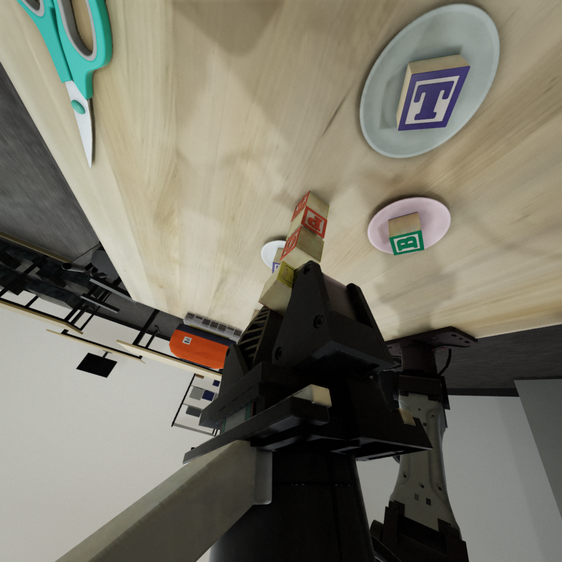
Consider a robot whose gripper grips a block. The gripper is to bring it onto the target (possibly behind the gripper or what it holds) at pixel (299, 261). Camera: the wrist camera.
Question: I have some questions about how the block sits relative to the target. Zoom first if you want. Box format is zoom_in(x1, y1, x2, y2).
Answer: zoom_in(240, 210, 360, 330)
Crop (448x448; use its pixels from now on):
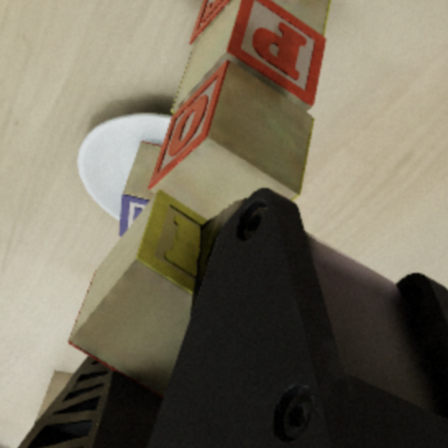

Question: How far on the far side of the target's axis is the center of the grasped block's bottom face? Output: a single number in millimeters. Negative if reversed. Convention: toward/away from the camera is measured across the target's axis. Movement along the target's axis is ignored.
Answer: -0.1

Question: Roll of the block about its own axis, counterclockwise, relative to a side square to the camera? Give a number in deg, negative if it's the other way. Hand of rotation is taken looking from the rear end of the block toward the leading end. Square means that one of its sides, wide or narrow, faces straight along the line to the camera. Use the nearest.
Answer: -22

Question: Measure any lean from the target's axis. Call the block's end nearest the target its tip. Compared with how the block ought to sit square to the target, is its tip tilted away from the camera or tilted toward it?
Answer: Away from the camera

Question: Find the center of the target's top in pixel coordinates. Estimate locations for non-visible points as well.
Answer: (221, 192)

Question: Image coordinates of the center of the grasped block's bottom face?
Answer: (174, 261)

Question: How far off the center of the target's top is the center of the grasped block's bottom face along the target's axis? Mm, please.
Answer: 25.3 mm

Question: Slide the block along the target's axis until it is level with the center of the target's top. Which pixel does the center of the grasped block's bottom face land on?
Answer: (196, 185)
